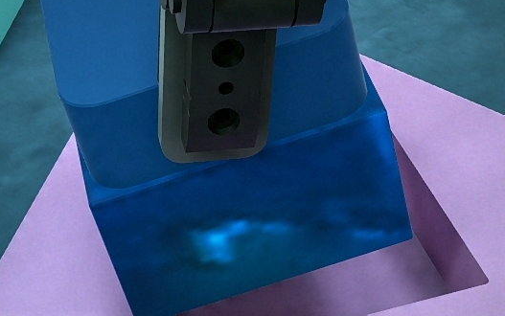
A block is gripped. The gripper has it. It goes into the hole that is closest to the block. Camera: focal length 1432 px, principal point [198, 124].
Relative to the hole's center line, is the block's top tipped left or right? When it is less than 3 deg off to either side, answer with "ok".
Left
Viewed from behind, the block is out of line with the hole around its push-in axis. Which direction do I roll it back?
Counterclockwise
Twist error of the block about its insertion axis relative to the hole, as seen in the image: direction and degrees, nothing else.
clockwise 4°
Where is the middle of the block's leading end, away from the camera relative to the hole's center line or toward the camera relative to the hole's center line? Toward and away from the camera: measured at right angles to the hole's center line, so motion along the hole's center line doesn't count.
Away
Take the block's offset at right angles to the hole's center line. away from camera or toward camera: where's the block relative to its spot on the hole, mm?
away from camera, 5.2 mm
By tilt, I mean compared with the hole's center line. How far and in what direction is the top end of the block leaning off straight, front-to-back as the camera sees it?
3° toward the camera
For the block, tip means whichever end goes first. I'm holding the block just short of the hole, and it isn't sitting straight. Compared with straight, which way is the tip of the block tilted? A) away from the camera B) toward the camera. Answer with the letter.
A
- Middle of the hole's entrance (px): [293, 226]
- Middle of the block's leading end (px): [245, 192]
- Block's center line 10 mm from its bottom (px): [235, 162]
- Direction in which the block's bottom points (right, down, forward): [0.24, 0.75, 0.61]
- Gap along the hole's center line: 7.4 mm
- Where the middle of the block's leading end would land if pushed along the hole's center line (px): [247, 216]
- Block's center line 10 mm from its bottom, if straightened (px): [241, 160]
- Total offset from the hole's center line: 12.2 mm
